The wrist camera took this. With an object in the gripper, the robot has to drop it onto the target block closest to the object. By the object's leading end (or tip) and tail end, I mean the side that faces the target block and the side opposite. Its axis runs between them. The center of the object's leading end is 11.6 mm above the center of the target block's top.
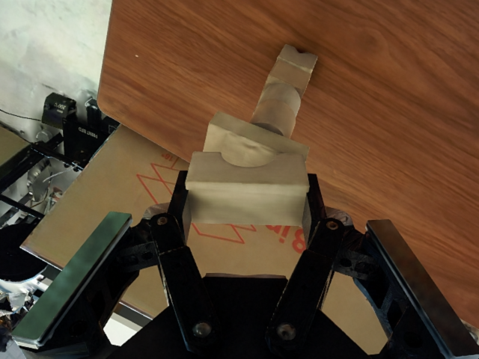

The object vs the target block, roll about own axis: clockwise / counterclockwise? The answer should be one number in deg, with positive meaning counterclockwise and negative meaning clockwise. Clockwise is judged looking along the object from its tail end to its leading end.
14.4
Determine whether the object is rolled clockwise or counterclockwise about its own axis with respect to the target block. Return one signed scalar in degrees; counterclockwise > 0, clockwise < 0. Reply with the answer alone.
14.4
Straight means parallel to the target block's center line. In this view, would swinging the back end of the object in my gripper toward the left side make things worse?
No
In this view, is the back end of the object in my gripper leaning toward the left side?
No
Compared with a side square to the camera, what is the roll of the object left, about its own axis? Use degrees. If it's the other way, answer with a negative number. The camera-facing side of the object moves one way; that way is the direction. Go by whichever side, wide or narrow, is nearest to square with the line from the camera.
0.6
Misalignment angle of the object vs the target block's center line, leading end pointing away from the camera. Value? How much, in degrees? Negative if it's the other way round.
8.6
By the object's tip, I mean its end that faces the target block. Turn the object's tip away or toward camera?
toward
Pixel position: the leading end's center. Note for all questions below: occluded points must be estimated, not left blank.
x=247, y=172
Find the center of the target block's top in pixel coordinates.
x=250, y=160
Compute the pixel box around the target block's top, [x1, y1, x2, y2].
[200, 122, 306, 194]
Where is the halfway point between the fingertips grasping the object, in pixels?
x=247, y=181
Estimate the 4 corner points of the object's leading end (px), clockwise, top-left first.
x=192, y=150, x=304, y=153, x=298, y=192, x=196, y=189
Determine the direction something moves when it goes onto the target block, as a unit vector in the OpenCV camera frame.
[0.31, -0.63, 0.71]
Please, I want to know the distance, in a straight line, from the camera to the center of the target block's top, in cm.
21.1 cm
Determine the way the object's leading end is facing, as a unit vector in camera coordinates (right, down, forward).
[0.04, -0.61, 0.79]
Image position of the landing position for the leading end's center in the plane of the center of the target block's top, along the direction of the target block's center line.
x=253, y=160
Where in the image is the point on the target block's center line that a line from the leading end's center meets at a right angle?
x=244, y=171
